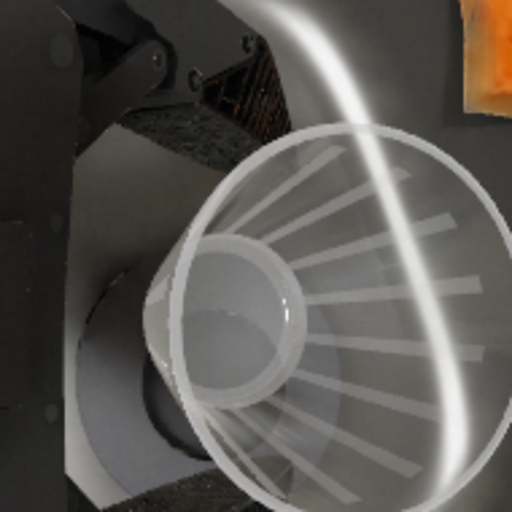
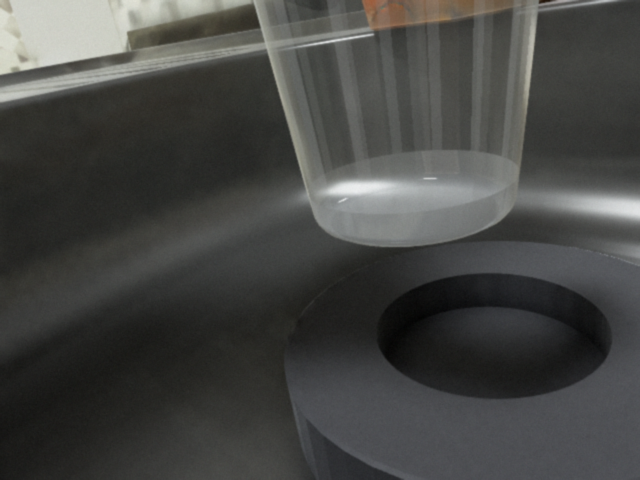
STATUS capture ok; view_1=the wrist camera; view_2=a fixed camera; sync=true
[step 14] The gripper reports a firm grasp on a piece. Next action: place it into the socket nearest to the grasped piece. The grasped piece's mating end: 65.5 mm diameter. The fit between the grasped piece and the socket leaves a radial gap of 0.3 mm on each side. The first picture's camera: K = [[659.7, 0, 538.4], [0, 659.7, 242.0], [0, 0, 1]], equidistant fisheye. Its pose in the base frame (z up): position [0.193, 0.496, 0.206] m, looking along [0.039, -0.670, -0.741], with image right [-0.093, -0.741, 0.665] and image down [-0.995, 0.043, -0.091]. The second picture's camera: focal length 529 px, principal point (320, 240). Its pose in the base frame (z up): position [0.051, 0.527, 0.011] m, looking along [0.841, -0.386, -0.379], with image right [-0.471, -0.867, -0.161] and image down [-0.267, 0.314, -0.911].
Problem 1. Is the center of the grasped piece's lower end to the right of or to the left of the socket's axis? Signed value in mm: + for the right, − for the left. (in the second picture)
-19.7
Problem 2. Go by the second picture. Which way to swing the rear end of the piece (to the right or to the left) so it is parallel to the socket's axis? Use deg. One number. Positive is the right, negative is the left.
-1
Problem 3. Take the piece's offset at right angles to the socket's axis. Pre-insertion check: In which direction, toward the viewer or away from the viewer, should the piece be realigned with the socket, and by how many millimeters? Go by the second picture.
Toward the viewer, 21.3 mm
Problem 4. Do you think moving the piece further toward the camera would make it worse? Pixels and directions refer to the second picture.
No
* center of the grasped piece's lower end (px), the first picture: (220, 320)
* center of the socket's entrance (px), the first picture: (215, 386)
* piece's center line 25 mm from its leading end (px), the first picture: (238, 321)
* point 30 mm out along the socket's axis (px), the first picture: (233, 394)
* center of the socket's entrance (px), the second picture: (486, 324)
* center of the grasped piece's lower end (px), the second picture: (412, 211)
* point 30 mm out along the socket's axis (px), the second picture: (481, 232)
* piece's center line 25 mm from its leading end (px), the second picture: (405, 135)
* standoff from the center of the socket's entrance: 29.9 mm
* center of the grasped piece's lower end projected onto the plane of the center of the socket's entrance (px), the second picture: (420, 292)
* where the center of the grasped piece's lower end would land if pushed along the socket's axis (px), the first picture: (204, 319)
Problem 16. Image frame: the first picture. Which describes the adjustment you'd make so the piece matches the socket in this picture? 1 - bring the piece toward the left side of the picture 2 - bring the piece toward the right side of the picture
2
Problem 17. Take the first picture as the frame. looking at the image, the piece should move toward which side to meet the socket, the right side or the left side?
the right side
